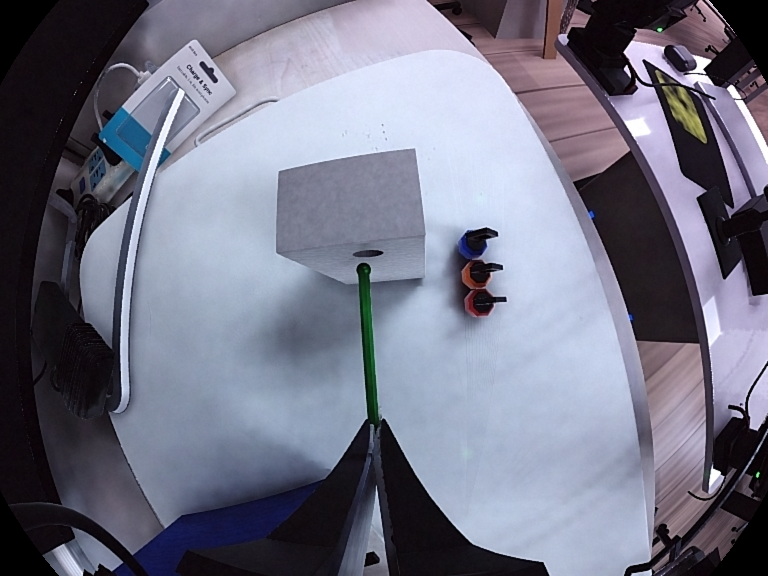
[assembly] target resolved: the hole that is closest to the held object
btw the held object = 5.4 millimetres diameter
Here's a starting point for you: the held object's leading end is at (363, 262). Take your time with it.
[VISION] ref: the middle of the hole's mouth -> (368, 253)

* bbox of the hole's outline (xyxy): [352, 250, 383, 257]
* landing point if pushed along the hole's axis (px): (362, 256)
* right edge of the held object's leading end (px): (369, 262)
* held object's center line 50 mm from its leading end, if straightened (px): (372, 399)
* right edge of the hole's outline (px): (383, 252)
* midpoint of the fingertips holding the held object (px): (375, 429)
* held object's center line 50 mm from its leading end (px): (371, 399)
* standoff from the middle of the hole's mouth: 2.3 mm
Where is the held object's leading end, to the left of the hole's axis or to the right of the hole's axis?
left
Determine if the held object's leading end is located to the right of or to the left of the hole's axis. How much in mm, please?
left, 1.9 mm
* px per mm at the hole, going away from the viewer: 0.6
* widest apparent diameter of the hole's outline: 31 px
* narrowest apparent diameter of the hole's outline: 7 px
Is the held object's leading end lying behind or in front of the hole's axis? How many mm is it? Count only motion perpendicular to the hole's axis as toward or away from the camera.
behind, 3.8 mm
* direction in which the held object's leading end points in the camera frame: [-0.06, -0.99, 0.12]
